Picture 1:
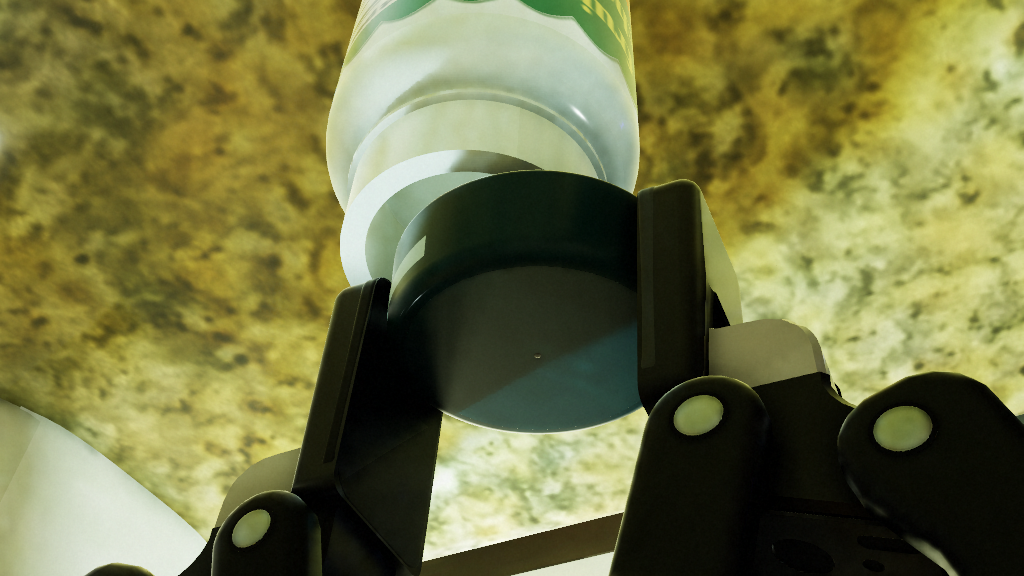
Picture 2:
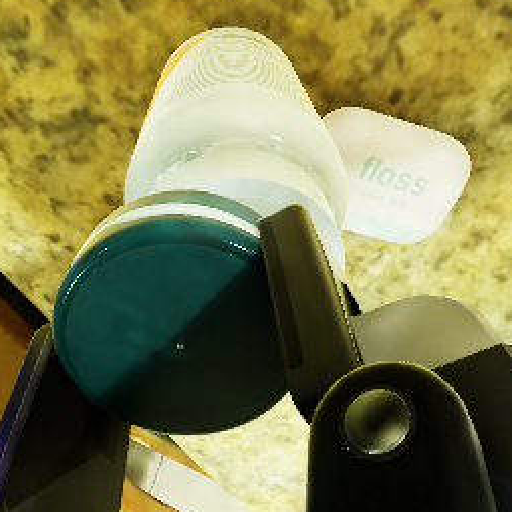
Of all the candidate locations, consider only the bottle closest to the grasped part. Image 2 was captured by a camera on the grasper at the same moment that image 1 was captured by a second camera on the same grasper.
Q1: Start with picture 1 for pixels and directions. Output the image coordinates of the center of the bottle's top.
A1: [471, 259]

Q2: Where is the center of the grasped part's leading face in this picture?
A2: [537, 273]

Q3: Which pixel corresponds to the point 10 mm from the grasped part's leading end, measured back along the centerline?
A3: [537, 328]

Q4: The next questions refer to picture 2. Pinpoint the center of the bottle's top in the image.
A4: [240, 272]

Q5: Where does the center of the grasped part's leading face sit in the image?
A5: [188, 294]

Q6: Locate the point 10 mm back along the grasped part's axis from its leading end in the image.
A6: [183, 328]

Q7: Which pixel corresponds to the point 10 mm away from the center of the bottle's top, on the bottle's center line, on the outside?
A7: [242, 309]

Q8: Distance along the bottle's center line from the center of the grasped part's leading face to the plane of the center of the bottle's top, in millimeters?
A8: 4.0 mm

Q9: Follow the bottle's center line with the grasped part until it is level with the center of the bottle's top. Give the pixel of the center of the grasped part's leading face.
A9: [189, 280]

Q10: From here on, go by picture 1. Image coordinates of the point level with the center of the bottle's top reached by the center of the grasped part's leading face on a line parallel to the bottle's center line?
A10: [538, 255]

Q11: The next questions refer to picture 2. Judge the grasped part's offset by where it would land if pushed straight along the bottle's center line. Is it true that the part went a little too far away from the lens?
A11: Yes

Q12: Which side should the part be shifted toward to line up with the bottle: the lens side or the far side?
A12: the lens side

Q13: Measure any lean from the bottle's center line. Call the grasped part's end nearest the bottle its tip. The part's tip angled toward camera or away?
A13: away

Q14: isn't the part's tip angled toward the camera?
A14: no

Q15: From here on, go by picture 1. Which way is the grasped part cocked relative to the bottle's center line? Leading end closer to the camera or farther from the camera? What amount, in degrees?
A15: 8° closer

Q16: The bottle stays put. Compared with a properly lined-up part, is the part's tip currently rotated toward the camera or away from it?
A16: The tip is rotated 8° toward the camera.

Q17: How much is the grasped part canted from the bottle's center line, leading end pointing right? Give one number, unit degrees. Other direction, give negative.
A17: -1

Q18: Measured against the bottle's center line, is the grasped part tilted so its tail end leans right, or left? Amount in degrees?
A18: 1° right
